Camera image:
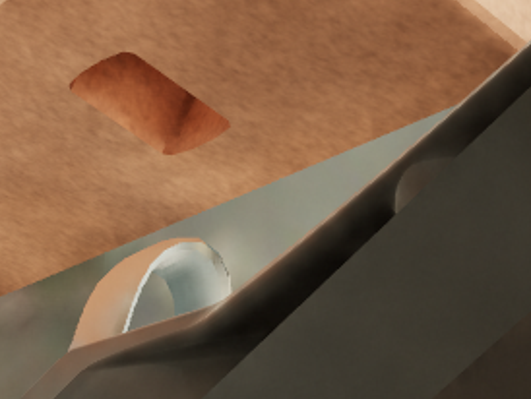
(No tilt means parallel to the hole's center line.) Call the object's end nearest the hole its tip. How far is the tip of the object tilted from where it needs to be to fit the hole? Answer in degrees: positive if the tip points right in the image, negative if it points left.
+3°
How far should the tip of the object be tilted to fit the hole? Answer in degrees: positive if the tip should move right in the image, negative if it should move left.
-3°
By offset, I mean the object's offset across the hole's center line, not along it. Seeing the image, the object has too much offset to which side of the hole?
The right
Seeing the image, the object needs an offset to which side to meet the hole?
The left
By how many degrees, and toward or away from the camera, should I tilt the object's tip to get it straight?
3 degrees, toward the camera.
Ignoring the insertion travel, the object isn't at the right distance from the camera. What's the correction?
Bring it closer to the camera.
